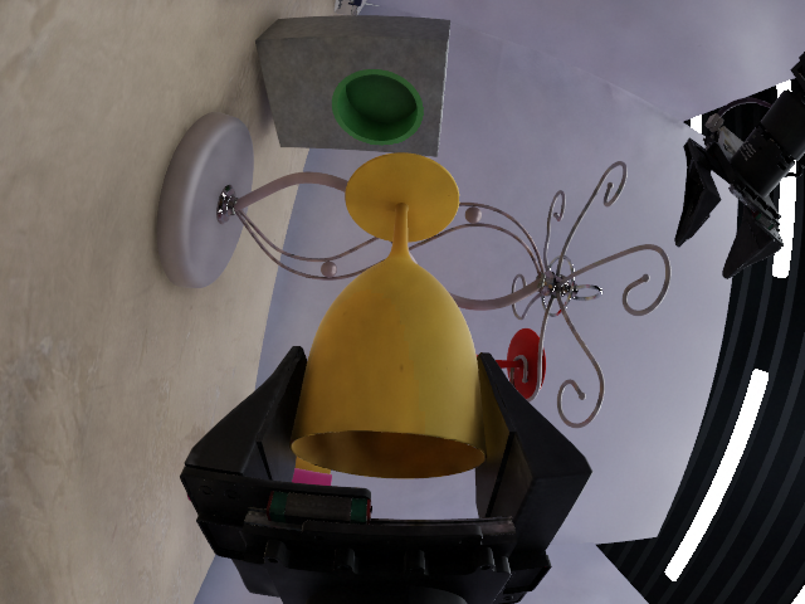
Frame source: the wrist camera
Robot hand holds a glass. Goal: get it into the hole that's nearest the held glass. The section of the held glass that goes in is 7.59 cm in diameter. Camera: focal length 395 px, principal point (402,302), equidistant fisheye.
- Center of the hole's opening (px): (376,109)
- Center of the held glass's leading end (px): (402,199)
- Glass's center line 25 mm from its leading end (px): (400,224)
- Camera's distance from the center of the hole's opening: 39.6 cm
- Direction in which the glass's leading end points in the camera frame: [0.04, -0.81, 0.59]
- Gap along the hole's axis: 143.2 mm
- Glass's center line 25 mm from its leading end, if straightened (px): (397,227)
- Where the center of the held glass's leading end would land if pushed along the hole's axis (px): (423,93)
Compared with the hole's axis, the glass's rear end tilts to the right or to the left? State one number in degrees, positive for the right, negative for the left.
4
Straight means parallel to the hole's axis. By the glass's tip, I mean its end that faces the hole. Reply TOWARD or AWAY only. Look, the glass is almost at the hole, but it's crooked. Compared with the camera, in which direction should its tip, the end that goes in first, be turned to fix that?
TOWARD
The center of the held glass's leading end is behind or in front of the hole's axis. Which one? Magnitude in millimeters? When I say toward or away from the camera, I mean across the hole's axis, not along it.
In front, 31.3 mm
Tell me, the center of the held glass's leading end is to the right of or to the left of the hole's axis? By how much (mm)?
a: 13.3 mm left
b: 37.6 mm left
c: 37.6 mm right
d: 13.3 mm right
c
